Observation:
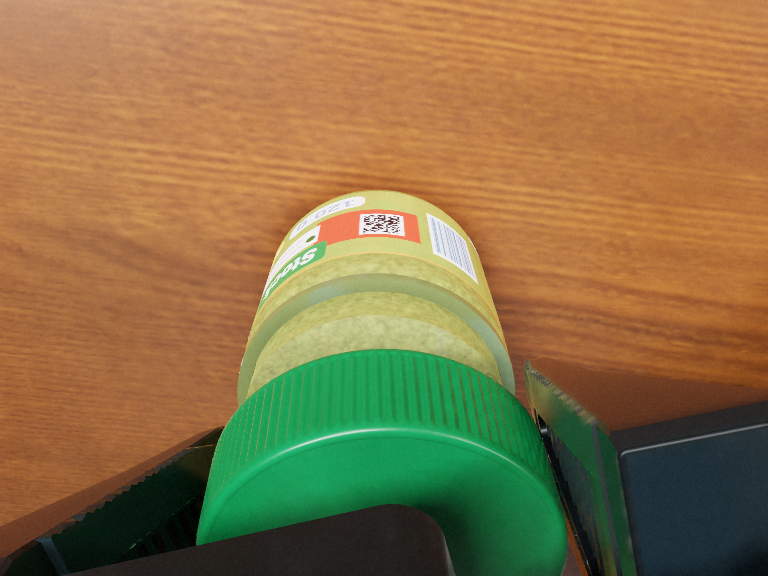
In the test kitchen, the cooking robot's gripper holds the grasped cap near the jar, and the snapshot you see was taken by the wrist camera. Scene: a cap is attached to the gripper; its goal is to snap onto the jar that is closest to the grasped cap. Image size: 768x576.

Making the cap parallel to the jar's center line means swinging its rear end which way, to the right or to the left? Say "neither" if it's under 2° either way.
neither

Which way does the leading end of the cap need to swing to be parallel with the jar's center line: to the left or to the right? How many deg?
0.9° right

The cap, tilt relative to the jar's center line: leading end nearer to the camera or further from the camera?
nearer

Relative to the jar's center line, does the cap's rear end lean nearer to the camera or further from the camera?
further

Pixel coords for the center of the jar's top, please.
[376, 432]

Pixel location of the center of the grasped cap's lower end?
[380, 482]

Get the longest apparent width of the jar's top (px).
268

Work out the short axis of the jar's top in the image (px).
214

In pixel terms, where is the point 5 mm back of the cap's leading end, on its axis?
[381, 502]

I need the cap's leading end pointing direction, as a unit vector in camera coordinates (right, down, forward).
[-0.03, -0.50, 0.86]

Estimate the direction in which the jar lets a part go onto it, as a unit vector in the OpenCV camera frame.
[-0.02, -0.45, 0.89]

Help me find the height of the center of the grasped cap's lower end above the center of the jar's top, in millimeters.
15.9

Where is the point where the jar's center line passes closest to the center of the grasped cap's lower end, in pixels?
[376, 482]

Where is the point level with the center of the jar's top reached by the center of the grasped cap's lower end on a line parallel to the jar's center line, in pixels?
[379, 432]
